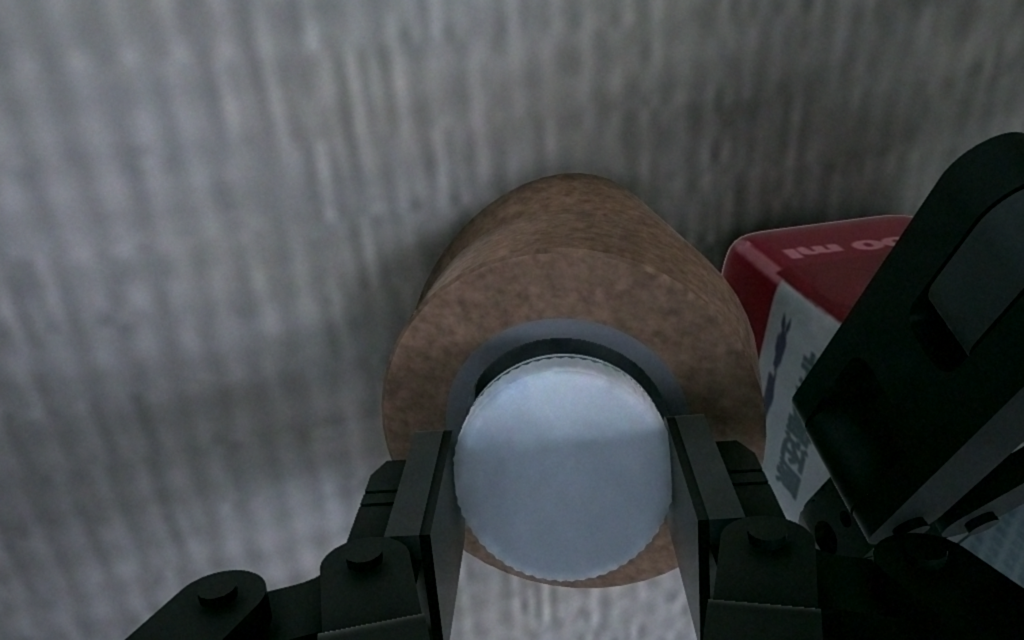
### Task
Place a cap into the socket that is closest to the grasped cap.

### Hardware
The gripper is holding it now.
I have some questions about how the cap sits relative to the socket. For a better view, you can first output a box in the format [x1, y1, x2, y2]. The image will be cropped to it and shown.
[400, 280, 750, 630]
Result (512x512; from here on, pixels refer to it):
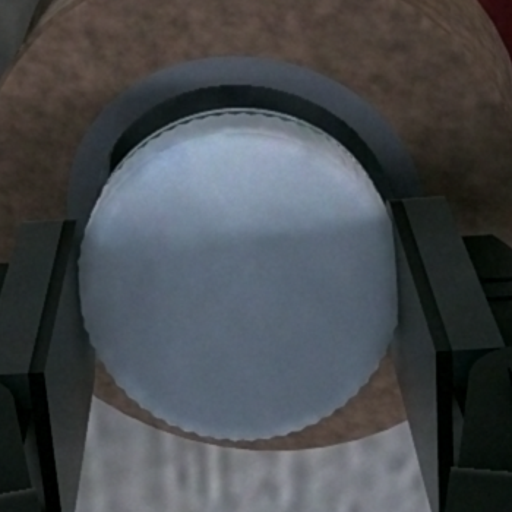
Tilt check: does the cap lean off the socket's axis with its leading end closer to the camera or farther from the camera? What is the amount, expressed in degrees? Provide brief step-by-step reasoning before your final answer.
Leading end at [239, 258]
10 mm back along its center line: [240, 280]
If it were straight, that would be at [229, 302]
The difference has a component of 21.5 px closer to the camera
At about 7.13 px/mm, that's 21.5 / 7.13 = 3.0 mm
Its rear end leans asin(3.0 / 10) = 17° that way, so its leading end points farther from the camera
Answer: Farther, 17 deg
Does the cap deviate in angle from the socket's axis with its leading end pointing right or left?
Left
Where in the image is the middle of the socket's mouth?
[244, 223]
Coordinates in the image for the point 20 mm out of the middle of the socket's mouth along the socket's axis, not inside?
[223, 306]
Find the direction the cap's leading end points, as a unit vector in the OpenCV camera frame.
[0.05, -0.12, 0.99]
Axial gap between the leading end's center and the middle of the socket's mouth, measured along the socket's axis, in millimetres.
9.0 mm
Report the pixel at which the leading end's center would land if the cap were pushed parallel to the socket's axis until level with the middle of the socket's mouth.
[248, 222]
